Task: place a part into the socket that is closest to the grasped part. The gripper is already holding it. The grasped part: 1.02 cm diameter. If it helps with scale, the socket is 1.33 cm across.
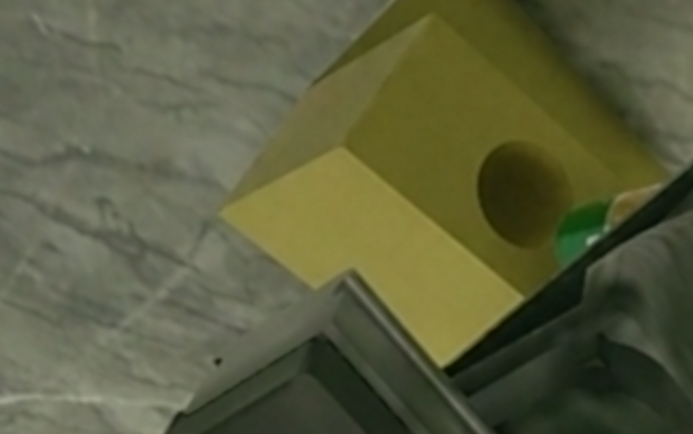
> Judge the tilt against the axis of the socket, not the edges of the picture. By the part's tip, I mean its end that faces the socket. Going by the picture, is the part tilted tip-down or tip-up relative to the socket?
tip-up

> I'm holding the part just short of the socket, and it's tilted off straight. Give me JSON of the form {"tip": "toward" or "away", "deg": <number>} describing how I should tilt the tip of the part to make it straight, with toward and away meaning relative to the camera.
{"tip": "away", "deg": 7}

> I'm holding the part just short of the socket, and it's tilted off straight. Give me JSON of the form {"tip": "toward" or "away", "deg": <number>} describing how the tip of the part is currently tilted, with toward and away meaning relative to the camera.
{"tip": "toward", "deg": 7}

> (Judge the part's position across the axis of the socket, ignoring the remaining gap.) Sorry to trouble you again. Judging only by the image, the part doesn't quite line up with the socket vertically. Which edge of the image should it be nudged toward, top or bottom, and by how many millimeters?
Top, 8.3 mm
